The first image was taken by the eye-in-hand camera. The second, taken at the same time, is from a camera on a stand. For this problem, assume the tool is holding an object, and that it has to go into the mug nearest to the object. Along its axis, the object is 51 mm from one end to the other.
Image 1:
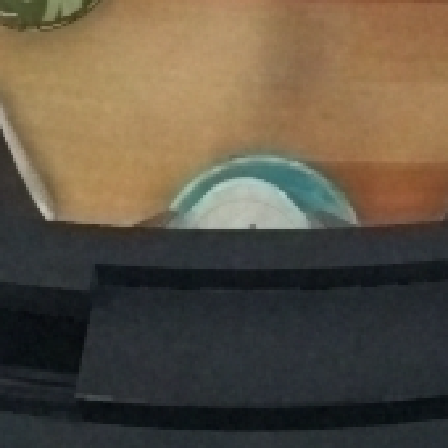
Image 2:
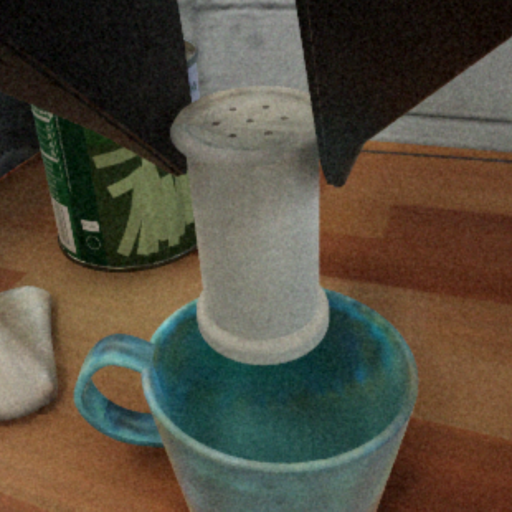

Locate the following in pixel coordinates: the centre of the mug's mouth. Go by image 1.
(260, 255)
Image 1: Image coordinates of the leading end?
(244, 227)
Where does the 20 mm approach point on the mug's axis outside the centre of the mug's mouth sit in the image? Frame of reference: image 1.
(261, 260)
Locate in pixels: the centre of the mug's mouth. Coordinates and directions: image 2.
(273, 358)
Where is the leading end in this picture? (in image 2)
(262, 318)
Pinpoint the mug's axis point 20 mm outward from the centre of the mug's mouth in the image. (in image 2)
(271, 283)
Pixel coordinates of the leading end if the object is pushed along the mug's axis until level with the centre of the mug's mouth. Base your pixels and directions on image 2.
(262, 331)
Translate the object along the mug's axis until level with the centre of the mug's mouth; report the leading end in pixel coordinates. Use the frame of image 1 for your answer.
(245, 227)
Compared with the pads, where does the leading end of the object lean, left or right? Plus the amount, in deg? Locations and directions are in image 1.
Unclear from this view: somewhere between 44.0 degrees left and 35.0 degrees right. I'd look again from closer, or from another side.
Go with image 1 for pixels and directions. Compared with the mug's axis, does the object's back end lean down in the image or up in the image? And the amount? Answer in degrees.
down, 5.4 degrees
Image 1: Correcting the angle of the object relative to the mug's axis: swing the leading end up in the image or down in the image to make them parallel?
down
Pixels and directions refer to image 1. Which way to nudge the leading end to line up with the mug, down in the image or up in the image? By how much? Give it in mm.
down, 8.3 mm
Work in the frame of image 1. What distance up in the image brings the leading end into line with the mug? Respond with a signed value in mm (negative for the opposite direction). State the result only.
-8.3
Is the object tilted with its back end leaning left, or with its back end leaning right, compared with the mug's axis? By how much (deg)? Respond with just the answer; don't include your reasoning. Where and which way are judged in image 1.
right, 0.4 degrees
